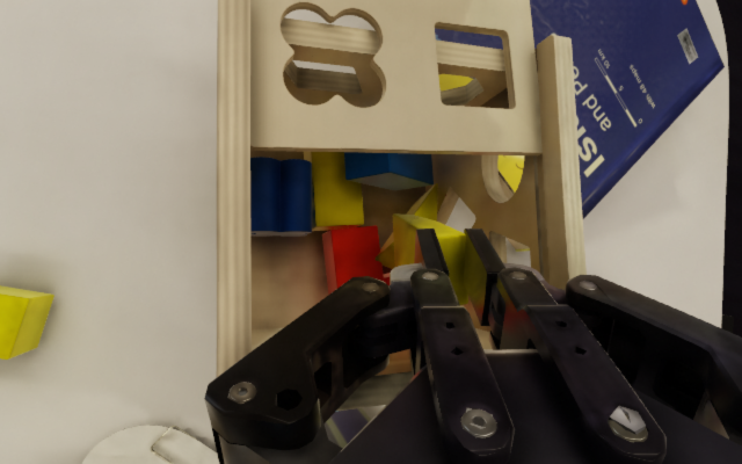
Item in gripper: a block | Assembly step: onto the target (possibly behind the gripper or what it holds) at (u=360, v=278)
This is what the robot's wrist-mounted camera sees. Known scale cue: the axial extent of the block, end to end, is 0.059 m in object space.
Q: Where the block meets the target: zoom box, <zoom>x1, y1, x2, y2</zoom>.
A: <zoom>190, 110, 520, 440</zoom>
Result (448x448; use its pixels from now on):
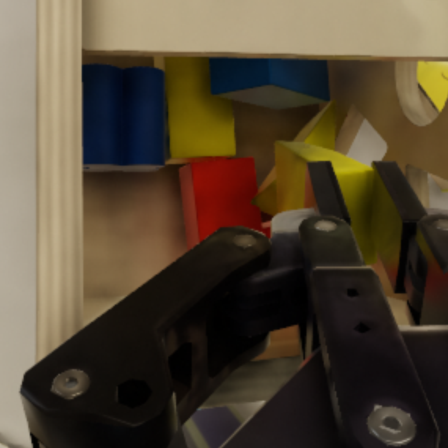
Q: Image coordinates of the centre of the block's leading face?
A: (291, 175)
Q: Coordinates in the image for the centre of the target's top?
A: (231, 228)
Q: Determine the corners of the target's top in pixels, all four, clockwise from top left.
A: (190, 162), (254, 155), (271, 292), (206, 304)
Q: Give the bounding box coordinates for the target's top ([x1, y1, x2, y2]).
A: [190, 155, 271, 304]
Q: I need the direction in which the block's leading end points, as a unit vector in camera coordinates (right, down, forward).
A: [-0.24, -0.20, 0.95]
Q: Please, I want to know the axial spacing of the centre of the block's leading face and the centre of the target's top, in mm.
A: 27
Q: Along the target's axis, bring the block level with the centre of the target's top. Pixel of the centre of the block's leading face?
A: (268, 179)
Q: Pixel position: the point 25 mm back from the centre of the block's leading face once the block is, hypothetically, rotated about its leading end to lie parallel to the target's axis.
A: (318, 170)
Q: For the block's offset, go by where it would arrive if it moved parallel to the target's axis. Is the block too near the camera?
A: No
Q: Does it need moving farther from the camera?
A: No.
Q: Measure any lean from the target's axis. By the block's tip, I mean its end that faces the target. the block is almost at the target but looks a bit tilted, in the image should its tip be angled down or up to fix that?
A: its tip should be angled down.
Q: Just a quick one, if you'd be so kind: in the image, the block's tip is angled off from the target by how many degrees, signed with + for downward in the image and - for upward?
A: -16°
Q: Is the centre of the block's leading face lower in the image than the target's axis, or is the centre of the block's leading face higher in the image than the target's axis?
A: Higher
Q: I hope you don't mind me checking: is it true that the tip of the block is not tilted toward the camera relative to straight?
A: Yes
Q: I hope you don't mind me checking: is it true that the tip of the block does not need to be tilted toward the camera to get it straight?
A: No
